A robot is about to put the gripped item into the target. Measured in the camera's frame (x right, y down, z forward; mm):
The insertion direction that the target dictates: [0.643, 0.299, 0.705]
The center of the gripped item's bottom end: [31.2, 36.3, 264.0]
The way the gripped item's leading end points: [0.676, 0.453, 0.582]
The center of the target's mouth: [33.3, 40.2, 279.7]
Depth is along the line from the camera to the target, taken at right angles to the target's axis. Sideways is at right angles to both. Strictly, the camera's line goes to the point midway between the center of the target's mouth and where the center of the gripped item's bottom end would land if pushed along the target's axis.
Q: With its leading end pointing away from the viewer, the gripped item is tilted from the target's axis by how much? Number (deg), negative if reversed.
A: -7.9

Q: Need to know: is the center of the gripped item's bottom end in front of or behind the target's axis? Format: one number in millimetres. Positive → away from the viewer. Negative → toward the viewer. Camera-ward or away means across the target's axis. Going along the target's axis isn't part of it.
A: -8.9

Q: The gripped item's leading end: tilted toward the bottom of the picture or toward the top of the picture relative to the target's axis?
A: down
